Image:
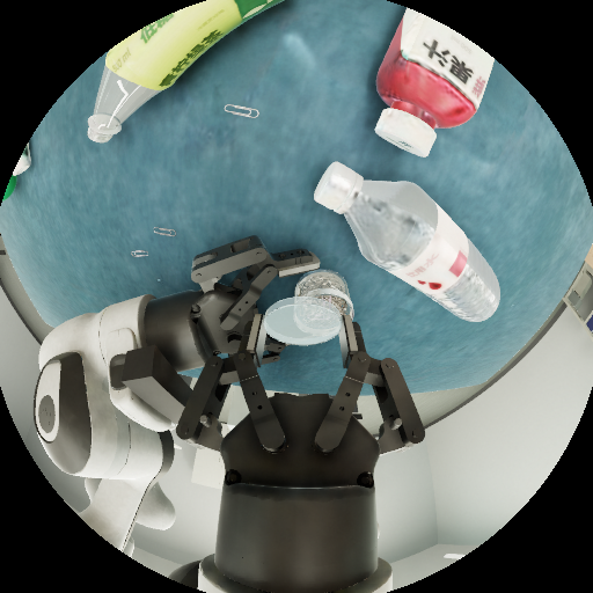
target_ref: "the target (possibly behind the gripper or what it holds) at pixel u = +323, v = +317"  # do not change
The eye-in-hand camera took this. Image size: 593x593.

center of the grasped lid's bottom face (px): [302, 320]
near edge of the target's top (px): [323, 293]
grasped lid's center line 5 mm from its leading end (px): [302, 325]
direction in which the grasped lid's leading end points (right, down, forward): [0.03, -0.77, 0.64]
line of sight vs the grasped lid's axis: 57°
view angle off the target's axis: 46°
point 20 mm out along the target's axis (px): [325, 333]
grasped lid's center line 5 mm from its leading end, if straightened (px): [302, 325]
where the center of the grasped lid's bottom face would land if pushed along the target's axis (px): [302, 302]

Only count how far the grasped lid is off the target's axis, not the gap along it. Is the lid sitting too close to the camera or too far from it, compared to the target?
Too close

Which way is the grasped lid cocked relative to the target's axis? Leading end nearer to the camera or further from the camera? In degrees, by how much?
nearer, 10°

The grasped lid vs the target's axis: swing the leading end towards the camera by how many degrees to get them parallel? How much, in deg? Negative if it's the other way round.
-10
